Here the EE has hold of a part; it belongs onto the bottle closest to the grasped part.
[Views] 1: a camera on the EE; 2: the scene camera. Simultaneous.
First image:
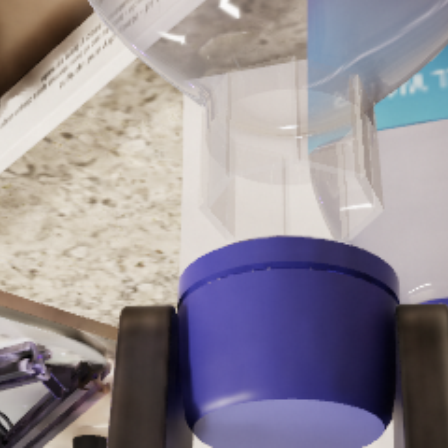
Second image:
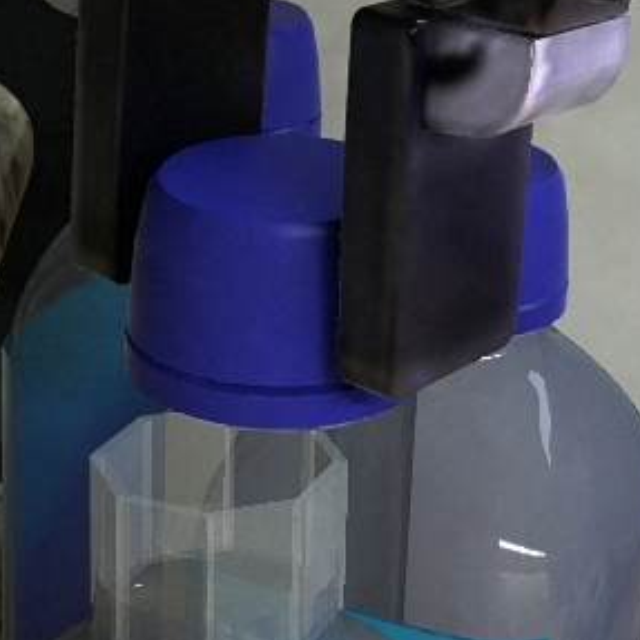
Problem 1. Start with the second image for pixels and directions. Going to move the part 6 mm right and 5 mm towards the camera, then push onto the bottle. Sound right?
No. That move goes the wrong way. Move the part 6 mm left and 5 mm towards the camera. Then guide it straight on.
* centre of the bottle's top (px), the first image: (292, 209)
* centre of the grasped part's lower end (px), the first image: (289, 284)
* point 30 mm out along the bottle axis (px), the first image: (297, 418)
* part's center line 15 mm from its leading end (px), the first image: (289, 384)
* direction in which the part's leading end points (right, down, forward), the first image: [-0.01, -0.84, 0.54]
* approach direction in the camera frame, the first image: [-0.03, -0.85, 0.53]
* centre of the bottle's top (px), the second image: (219, 458)
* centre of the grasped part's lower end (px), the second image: (278, 367)
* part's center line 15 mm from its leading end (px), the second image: (282, 235)
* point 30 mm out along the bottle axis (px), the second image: (224, 185)
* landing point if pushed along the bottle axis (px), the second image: (277, 437)
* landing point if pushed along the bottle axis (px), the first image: (288, 235)
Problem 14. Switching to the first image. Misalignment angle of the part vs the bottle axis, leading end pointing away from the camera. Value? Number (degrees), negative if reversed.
+1
